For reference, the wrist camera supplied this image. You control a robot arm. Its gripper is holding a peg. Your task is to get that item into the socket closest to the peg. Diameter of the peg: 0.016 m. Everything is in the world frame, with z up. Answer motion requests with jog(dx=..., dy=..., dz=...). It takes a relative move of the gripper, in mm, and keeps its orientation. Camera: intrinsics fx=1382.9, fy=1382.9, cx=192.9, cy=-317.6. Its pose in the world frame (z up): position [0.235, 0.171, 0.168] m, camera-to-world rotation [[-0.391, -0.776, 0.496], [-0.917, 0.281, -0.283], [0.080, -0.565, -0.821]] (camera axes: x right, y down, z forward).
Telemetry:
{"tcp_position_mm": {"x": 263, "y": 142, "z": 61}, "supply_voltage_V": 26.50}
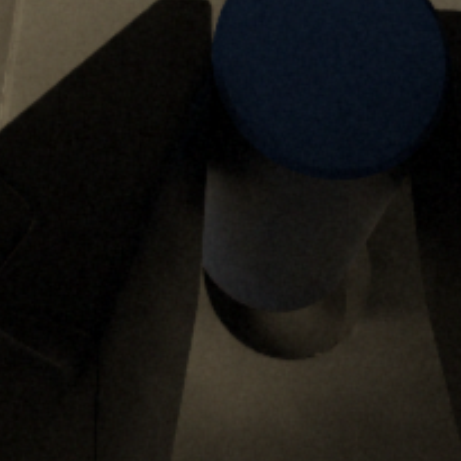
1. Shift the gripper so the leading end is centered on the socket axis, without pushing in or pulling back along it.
jog(dx=-3, dy=-1, dz=0)
